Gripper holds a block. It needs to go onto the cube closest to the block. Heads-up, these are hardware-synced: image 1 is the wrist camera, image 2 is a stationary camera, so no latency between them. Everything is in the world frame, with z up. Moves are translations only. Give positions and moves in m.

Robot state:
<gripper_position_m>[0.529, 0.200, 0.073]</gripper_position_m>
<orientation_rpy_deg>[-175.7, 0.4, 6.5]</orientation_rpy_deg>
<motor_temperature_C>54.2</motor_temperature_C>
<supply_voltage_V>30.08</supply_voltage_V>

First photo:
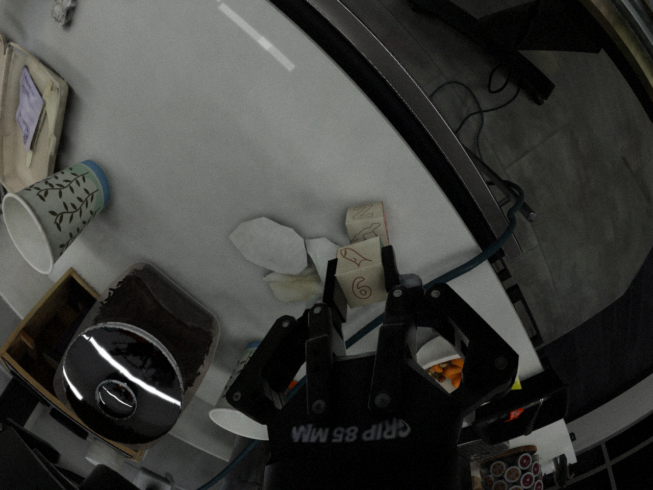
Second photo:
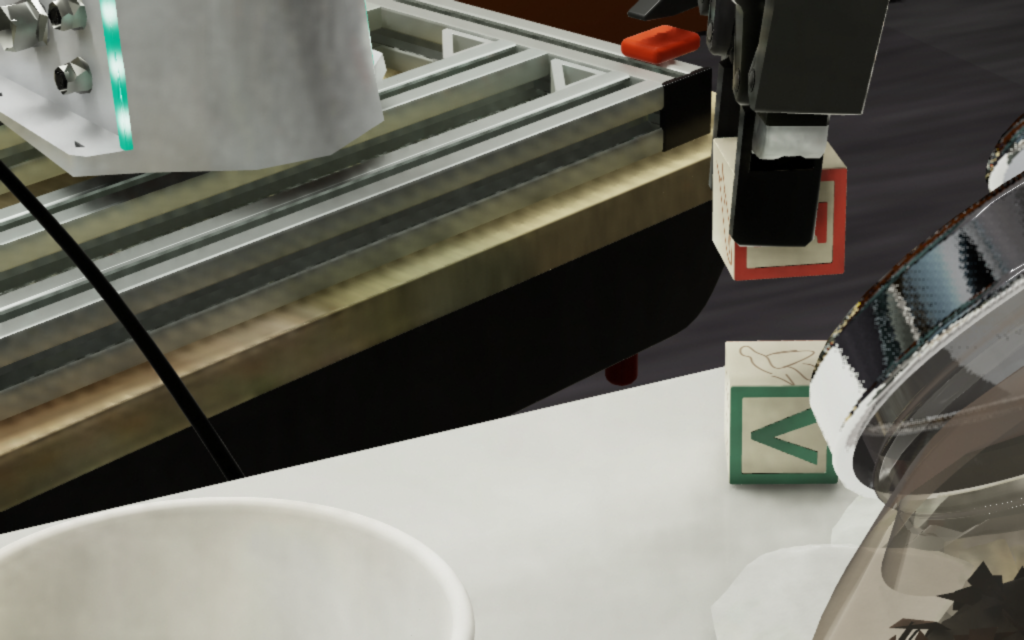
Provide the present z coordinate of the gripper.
0.073
